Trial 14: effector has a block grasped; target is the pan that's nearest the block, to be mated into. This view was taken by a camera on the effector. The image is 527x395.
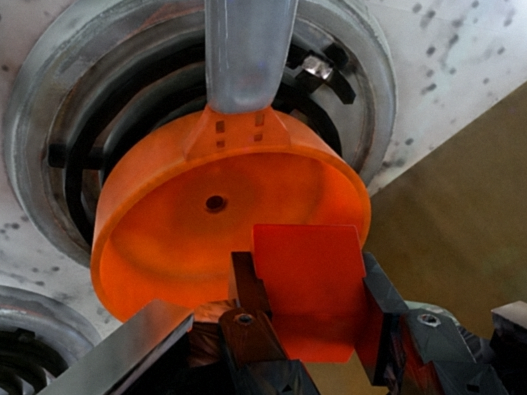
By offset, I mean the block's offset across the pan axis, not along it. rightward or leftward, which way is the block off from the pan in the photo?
rightward

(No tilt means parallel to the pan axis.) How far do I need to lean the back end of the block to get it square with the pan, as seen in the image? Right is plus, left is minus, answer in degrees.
14°

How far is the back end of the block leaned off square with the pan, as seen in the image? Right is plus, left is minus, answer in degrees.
-14°
